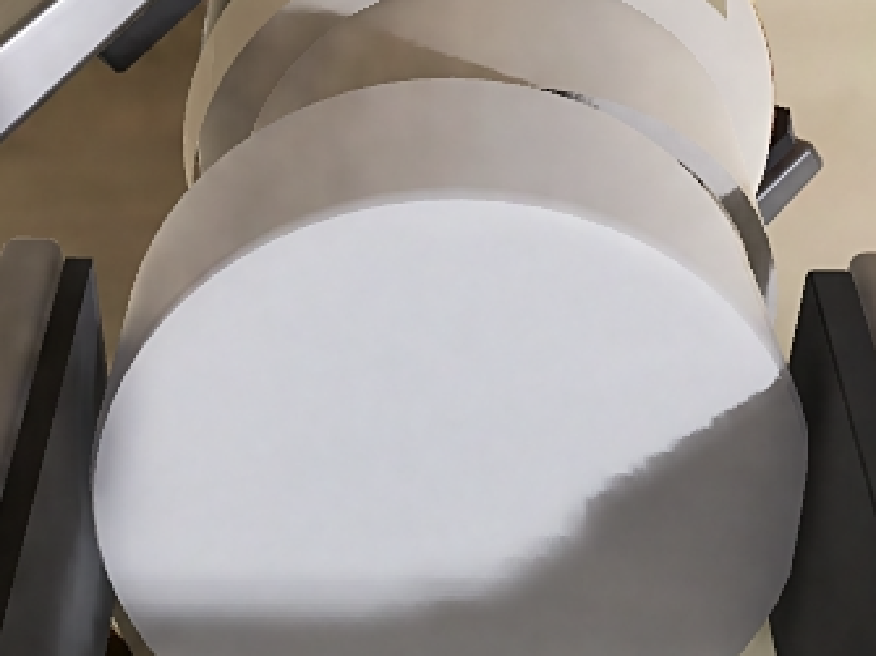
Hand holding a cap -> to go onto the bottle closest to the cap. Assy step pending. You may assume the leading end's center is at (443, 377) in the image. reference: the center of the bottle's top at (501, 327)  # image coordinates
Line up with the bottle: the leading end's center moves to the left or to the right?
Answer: right

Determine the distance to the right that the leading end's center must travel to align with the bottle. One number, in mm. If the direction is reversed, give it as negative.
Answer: 5.1

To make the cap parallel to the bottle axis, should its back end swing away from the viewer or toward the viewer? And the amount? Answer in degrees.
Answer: away, 8°

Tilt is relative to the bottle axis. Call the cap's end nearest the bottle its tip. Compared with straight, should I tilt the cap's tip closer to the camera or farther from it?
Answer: Closer to the camera.
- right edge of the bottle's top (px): (780, 310)
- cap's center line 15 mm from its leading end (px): (448, 483)
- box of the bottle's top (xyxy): [230, 87, 780, 521]
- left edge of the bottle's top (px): (227, 344)
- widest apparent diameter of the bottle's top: 550 px
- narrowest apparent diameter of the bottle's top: 434 px
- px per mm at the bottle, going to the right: 11.8
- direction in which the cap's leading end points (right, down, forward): [0.00, -0.52, 0.86]
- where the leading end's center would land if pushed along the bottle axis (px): (441, 327)
